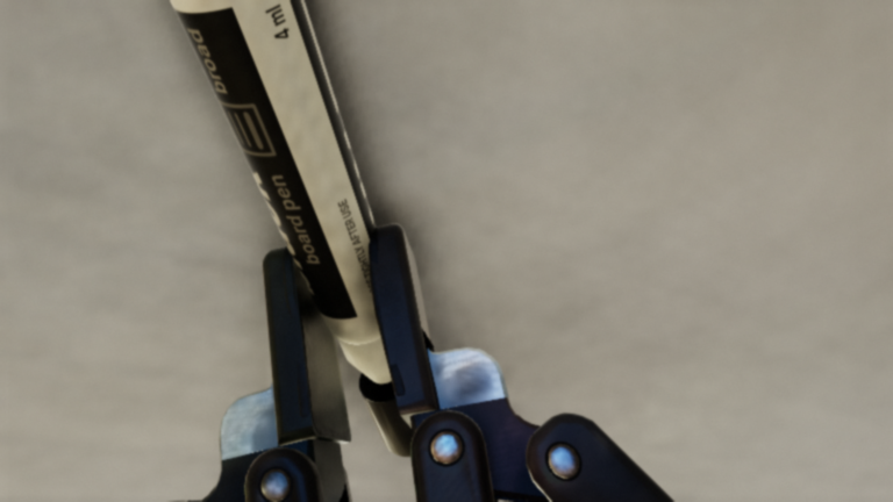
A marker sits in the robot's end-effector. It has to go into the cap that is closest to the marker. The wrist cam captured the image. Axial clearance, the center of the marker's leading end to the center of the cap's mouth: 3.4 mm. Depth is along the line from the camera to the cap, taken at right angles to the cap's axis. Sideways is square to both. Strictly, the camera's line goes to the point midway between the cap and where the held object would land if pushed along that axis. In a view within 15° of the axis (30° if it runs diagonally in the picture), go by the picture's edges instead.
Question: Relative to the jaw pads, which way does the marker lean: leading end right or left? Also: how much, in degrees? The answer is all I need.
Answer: left, 1°

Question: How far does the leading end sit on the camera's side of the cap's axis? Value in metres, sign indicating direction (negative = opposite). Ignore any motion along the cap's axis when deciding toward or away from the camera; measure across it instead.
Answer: +0.0005

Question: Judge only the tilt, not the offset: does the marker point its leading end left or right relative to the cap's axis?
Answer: left

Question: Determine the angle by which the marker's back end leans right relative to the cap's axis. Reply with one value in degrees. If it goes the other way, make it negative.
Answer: +5
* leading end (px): (384, 370)
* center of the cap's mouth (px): (387, 377)
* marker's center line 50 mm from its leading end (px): (322, 210)
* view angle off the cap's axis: 41°
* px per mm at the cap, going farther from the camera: 3.1
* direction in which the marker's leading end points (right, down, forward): [0.17, 0.73, 0.66]
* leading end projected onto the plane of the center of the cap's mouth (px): (389, 378)
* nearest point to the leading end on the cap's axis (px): (382, 369)
